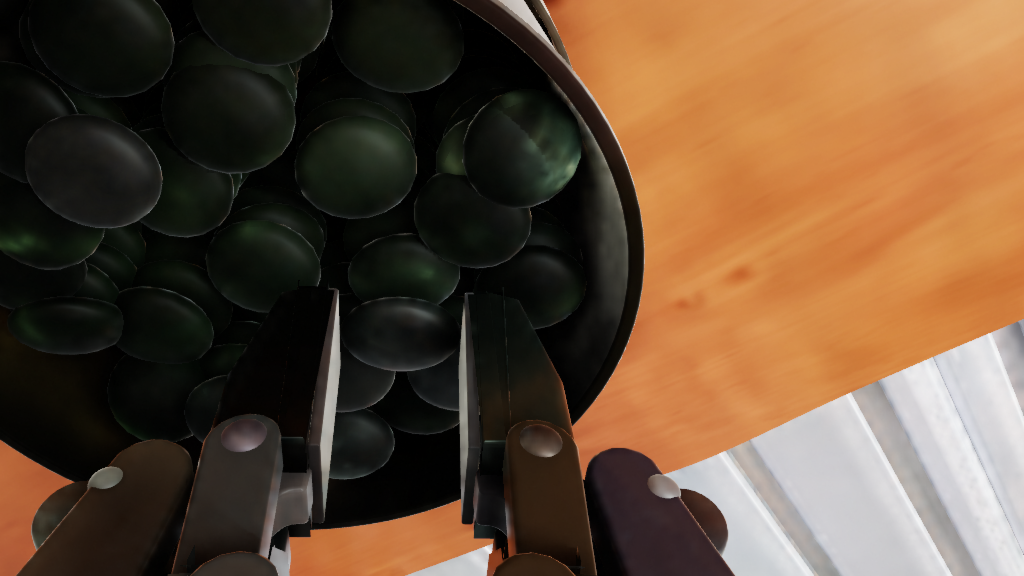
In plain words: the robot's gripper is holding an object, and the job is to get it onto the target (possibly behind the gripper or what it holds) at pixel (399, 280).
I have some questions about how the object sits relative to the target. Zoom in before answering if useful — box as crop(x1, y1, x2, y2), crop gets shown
crop(280, 210, 500, 430)
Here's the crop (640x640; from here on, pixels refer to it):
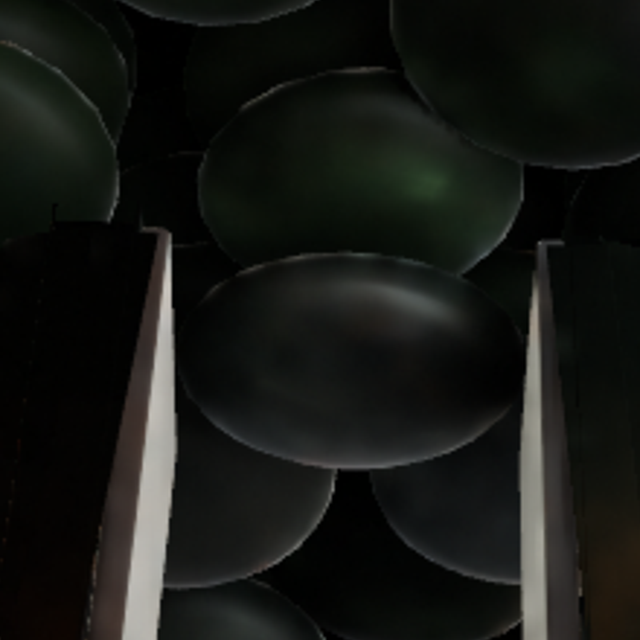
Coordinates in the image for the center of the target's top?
(347, 206)
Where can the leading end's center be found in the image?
(353, 334)
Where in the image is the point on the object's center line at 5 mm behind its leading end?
(349, 406)
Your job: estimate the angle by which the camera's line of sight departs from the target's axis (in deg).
39.7°
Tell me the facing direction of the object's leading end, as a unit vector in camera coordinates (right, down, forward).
[-0.02, -0.84, 0.54]
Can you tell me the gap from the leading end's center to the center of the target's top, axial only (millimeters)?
9.8 mm
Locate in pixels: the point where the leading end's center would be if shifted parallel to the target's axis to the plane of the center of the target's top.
(356, 230)
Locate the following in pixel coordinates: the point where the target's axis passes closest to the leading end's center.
(344, 310)
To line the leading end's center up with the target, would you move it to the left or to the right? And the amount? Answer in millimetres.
Left, 0.6 mm
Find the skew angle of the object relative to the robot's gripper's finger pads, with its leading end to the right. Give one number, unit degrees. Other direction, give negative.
0.2
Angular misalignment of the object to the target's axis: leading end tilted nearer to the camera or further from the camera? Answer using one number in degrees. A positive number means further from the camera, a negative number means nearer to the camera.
-17.2
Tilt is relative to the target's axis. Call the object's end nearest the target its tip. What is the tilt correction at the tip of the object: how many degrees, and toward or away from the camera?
17.2° away from the camera
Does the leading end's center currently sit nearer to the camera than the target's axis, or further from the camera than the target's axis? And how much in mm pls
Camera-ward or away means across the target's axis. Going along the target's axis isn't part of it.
Further, 2.0 mm
